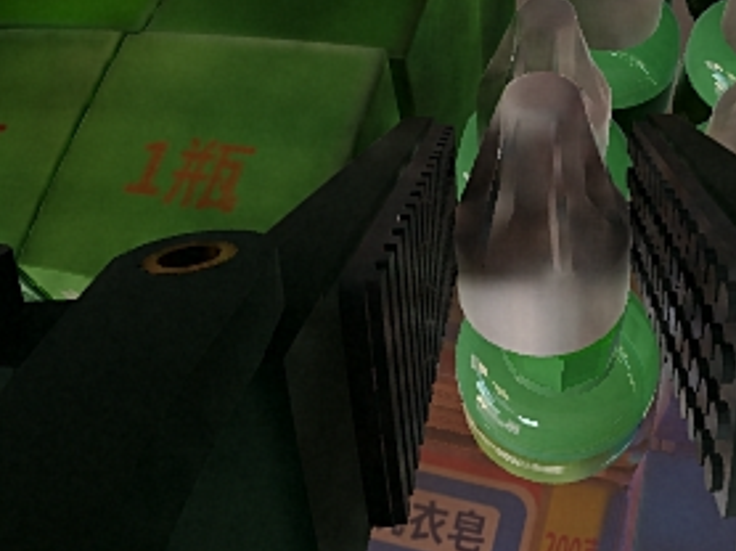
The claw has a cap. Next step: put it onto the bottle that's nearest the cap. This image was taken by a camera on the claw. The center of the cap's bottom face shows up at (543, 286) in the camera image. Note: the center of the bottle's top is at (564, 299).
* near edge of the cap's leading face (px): (536, 357)
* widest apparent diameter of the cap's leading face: 169 px
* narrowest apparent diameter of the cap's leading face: 134 px
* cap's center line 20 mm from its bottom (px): (542, 198)
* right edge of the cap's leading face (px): (628, 290)
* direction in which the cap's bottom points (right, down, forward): [-0.01, 0.60, 0.80]
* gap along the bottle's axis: 5.2 mm
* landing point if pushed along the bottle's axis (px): (542, 299)
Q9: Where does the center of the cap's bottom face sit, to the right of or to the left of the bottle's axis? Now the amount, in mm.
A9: left, 3.5 mm
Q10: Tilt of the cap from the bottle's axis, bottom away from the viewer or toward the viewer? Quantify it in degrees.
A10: toward, 13°
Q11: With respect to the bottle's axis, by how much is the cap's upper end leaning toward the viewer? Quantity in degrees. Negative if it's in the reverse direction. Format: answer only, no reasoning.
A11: -13
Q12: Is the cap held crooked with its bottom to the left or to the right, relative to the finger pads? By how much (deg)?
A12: 0°
